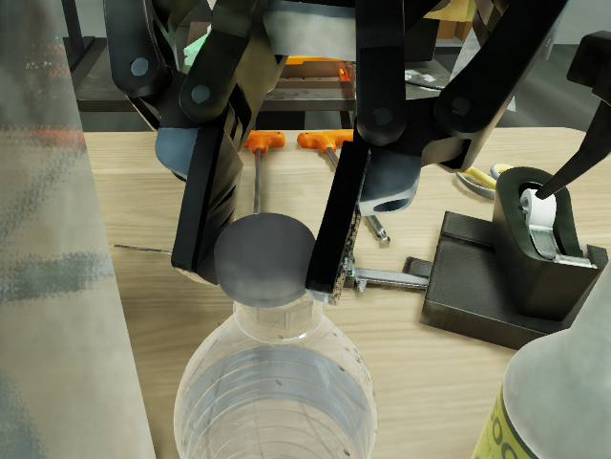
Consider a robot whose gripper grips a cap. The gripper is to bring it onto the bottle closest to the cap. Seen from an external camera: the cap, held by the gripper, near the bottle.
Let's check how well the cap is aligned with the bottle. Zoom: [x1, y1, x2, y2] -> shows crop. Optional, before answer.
[160, 150, 340, 330]
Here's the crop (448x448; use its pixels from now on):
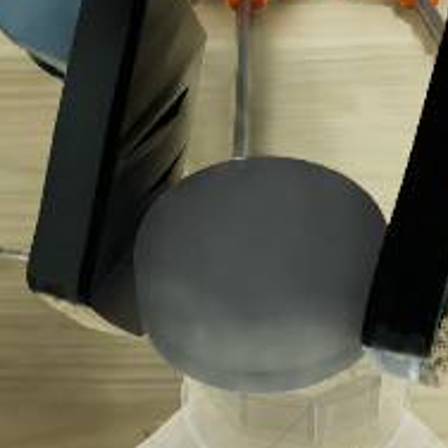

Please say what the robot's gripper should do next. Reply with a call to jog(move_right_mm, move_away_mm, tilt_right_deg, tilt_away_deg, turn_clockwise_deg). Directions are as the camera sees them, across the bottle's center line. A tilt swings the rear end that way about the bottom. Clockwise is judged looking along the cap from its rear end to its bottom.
jog(3.4, -0.1, 2, 8, 0)
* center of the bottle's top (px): (298, 337)
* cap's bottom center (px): (266, 297)
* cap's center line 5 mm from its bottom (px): (264, 264)
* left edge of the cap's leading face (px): (140, 298)
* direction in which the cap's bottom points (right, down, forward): [-0.02, 0.73, 0.68]
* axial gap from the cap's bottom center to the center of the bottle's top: 5.4 mm
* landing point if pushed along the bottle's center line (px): (266, 336)
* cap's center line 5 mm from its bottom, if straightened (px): (266, 259)
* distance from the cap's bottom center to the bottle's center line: 3.4 mm
